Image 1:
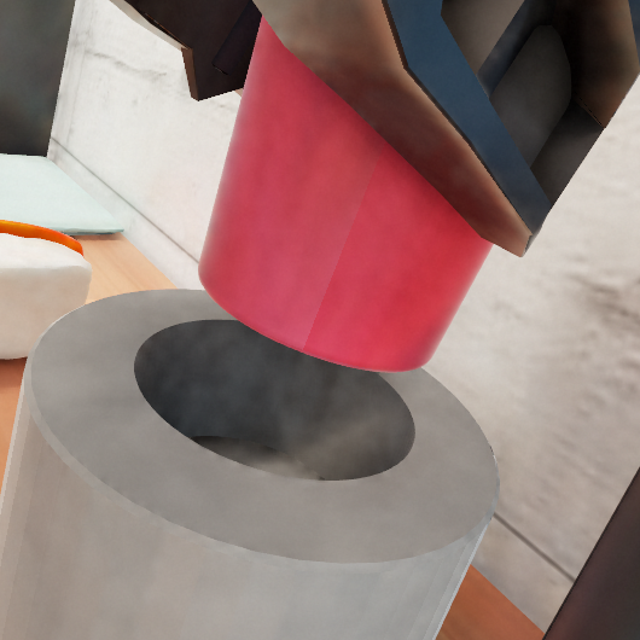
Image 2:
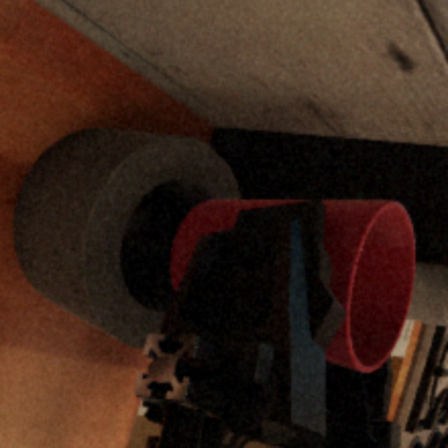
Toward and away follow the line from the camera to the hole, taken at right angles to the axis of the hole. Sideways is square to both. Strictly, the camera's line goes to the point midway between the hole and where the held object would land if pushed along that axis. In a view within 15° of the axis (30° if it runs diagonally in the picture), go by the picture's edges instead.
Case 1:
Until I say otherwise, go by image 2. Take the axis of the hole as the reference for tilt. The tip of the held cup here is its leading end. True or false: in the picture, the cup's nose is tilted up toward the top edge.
False

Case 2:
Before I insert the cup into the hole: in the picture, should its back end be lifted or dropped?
Dropped

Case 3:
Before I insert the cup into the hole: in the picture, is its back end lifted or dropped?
Lifted

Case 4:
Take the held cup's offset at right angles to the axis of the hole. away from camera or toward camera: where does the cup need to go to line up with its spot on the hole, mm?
toward camera, 2 mm

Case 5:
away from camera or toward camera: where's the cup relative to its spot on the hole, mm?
away from camera, 2 mm

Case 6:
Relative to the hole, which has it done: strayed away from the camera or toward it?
away
